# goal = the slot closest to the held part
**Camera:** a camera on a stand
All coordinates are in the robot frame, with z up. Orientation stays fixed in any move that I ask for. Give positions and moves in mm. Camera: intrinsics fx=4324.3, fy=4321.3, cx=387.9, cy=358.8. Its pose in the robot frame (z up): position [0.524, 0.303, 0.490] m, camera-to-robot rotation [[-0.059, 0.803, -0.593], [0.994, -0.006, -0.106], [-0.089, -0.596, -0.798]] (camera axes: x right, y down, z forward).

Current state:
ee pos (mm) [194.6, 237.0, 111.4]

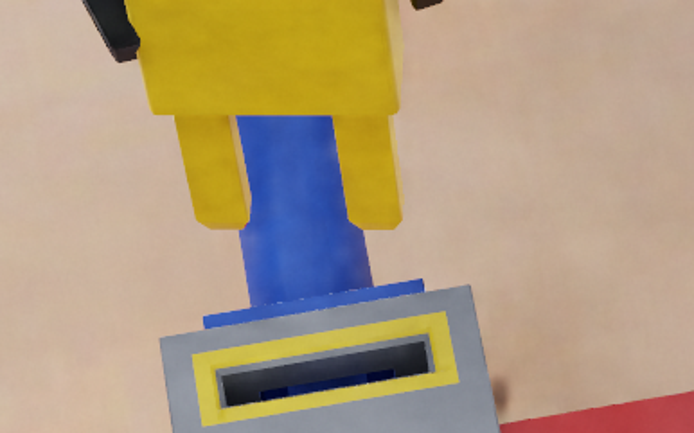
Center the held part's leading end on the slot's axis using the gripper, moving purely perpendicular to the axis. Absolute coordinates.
[194.9, 236.8, 111.4]
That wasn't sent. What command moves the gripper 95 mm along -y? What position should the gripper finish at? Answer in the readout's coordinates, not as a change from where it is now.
[194.6, 142.0, 111.4]
